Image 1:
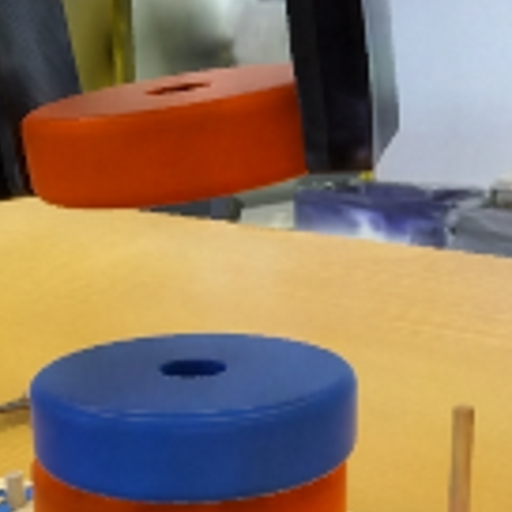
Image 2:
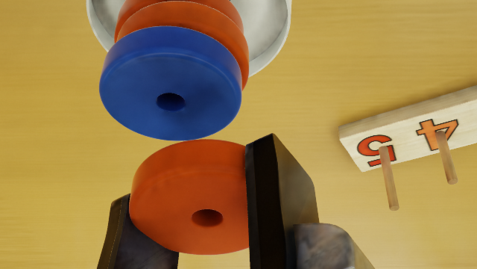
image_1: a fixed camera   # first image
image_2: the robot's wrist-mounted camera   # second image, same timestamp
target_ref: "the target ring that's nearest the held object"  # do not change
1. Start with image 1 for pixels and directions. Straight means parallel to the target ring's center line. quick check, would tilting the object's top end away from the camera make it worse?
no

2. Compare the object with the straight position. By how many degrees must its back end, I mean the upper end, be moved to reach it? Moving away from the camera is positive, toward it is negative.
+3°

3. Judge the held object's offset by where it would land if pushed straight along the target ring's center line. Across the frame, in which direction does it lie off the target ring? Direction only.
right

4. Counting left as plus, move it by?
1 mm

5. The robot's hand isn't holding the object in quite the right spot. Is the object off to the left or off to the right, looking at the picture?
It's off to the right.

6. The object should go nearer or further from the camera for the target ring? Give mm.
Nearer, 13 mm.

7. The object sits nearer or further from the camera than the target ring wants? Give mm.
Further, 13 mm.

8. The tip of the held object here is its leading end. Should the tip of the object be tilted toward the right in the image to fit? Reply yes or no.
no

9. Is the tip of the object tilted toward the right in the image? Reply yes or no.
yes

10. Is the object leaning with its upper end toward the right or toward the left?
Its upper end is leaning toward the left.
